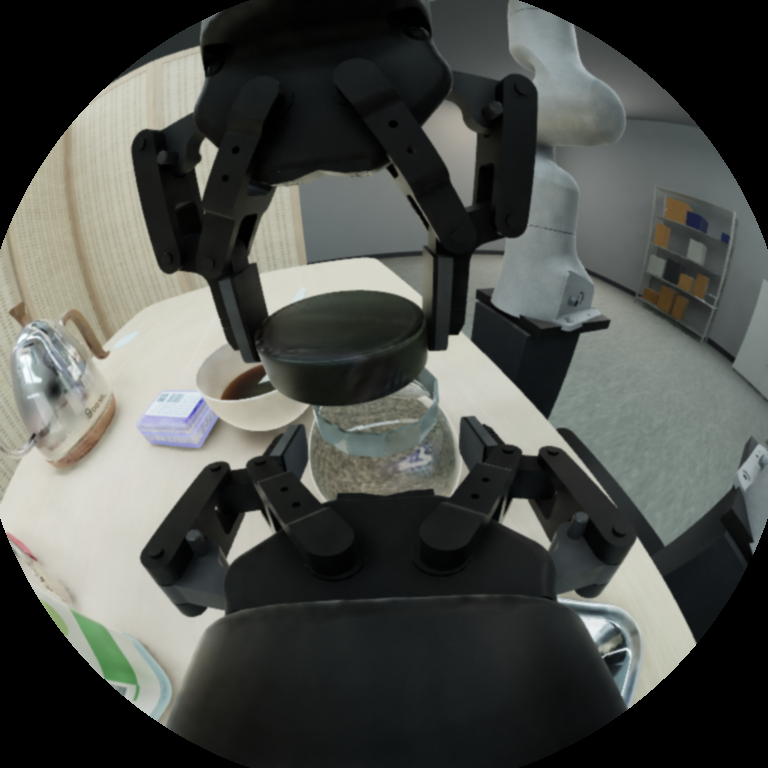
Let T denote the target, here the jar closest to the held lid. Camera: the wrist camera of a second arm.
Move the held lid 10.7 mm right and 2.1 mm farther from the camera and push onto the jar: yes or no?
Yes. It's already straight, so go ahead.
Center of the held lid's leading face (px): [346, 353]
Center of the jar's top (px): [374, 387]
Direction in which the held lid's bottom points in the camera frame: [0.04, 0.80, 0.60]
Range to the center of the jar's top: 13.1 cm
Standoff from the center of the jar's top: 20.8 mm
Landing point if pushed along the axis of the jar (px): [351, 392]
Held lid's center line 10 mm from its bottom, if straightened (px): [343, 331]
